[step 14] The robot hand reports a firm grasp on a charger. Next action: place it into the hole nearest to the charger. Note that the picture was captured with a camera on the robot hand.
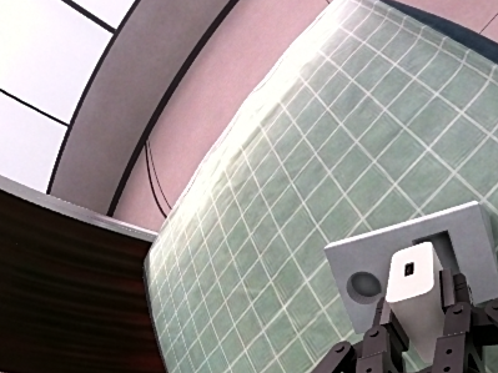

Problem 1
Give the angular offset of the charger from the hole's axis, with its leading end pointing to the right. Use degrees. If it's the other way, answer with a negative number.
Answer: -1
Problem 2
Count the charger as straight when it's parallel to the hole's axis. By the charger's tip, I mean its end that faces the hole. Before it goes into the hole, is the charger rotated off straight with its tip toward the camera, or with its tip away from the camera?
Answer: It's rotated with its tip toward the camera.
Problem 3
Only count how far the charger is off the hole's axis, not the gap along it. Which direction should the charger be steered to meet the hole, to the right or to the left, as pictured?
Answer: It should be steered to the right.
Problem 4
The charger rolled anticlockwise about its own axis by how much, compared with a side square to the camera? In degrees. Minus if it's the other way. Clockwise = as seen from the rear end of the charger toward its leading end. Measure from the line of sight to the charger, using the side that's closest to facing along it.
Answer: +20
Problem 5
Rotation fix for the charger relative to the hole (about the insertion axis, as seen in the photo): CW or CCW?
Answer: CW
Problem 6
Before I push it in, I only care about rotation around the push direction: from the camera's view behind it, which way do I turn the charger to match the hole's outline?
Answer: Clockwise
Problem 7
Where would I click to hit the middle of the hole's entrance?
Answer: [439, 267]
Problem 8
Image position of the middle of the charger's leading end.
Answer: [426, 277]
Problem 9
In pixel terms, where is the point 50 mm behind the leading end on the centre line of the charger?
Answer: [427, 331]
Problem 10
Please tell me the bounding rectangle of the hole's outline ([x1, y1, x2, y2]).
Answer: [411, 229, 466, 303]
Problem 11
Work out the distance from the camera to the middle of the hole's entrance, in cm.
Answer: 24.6 cm
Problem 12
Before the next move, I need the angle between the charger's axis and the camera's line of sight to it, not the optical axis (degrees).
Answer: 35°
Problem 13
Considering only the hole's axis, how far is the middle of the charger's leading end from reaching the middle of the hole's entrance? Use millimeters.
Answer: Unclear at this size: roughly 5 to 30 mm. A closer look would settle it.
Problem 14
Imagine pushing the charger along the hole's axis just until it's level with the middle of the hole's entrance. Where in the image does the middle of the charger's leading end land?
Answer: [427, 266]
